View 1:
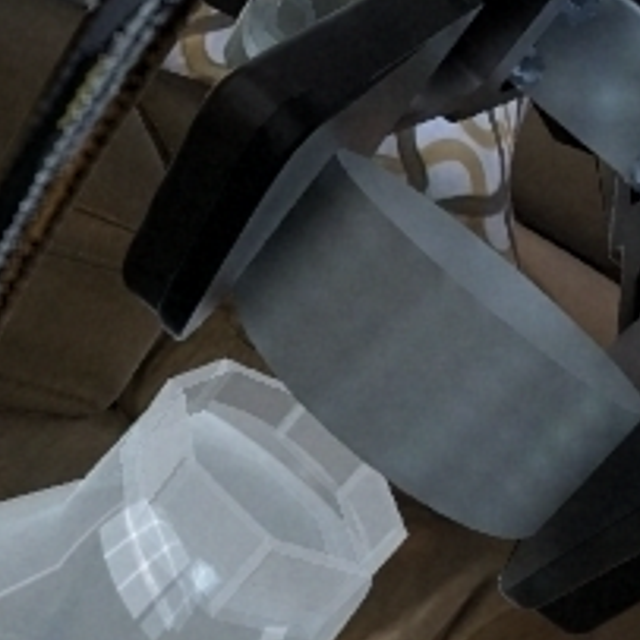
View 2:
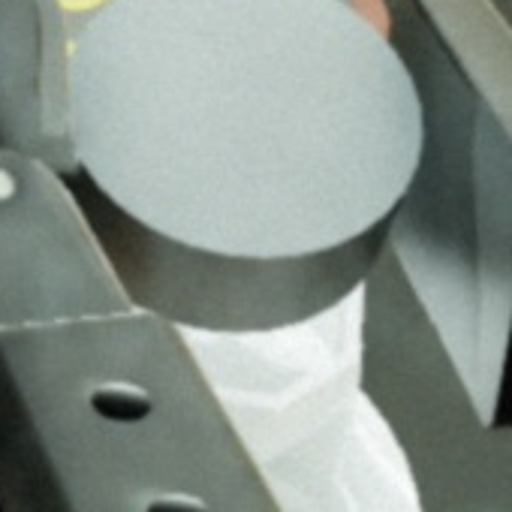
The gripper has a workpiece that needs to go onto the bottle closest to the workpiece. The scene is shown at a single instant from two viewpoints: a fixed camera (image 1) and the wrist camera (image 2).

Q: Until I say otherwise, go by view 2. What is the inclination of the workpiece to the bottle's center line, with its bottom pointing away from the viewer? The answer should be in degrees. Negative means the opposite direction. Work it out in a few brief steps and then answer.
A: If it were straight, the workpiece would be seen about 41° from end-on
It's seen about 35° from end-on
Its top leans 41 - 35 = 6° toward the viewer, so its bottom points away from the viewer
So: 6

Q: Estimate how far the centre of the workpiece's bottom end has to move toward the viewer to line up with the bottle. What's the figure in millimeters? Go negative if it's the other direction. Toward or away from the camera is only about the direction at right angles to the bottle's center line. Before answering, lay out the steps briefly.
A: View 2: bottom at (218, 185), bottle at (234, 296)
View 1: bottom at (394, 396), bottle at (291, 461)
Let g be the gap along the axis, d the offset away from view 2's camera, and s the offset to the right in view 2
s ≈ -3.5 mm
In view 2 it looks 9.1 mm out along the axis: 0.62 g + 0.79 d + 0.01 s = 9.1
In view 1 it looks 8.7 mm out along the axis: 0.87 g - 0.48 d + 0.12 s = 8.7
Solving: g = 11.8 mm, d = 2.3 mm
So: 2.3

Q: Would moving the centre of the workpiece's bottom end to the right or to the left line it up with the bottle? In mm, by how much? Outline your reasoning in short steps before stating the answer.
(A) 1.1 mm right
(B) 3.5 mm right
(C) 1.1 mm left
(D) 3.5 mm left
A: Bottom at (218, 185), bottle at (234, 296)
Gap along the axis ≈ 11.9 mm
Pushed straight on, it lands at (201, 268)
Its miss has a component of 38.8 px to the left
Scale that way ≈ 11.11 px/mm
Offset = 38.8 / 11.11 = 3.5 mm
So: B

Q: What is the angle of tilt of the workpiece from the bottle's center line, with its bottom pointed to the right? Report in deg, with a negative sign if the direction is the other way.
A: -2

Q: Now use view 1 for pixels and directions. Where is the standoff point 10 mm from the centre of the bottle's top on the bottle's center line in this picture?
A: (361, 377)

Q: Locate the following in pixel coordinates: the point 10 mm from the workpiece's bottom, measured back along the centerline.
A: (479, 297)

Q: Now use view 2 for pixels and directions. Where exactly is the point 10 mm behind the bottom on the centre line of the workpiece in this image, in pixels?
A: (237, 118)

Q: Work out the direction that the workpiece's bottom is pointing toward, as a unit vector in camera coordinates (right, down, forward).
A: [-0.01, 0.59, 0.81]

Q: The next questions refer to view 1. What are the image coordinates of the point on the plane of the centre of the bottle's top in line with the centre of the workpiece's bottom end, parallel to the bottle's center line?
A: (306, 498)

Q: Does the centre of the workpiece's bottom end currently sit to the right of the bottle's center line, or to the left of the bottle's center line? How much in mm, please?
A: Right, 2.9 mm

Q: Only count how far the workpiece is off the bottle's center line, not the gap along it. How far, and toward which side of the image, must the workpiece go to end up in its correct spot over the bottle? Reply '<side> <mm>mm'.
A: left 2.9mm
